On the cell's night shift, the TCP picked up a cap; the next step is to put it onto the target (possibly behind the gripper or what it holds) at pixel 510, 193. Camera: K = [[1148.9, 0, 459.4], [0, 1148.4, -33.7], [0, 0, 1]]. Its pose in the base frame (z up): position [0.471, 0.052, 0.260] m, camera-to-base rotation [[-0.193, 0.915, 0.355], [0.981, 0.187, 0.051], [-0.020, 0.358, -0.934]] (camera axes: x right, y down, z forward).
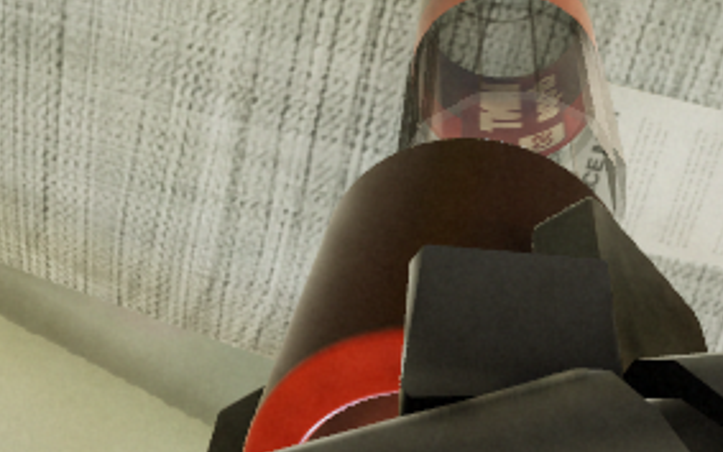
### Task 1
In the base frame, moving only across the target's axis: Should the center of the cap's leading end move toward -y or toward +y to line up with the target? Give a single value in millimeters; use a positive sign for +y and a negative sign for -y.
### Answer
4.8
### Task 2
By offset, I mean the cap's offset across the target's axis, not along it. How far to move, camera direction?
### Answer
1.0 mm away from the camera.
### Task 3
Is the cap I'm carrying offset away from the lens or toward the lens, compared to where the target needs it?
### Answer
It's offset toward the lens.
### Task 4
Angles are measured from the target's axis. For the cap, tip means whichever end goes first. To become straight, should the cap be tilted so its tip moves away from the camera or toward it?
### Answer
It should be tilted so its tip moves toward the camera.
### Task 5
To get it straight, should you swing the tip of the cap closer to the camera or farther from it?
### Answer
closer
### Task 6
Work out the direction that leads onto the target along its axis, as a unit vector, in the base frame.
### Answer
[0.00, 0.00, -1.00]
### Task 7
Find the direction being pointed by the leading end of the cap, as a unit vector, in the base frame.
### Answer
[0.04, 0.11, -0.99]
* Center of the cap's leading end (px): (476, 279)
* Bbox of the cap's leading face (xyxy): [323, 136, 634, 410]
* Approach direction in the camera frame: [0.02, -0.36, 0.93]
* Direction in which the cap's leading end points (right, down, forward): [0.12, -0.30, 0.95]
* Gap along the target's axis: 20.8 mm
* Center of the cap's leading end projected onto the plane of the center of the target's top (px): (477, 188)
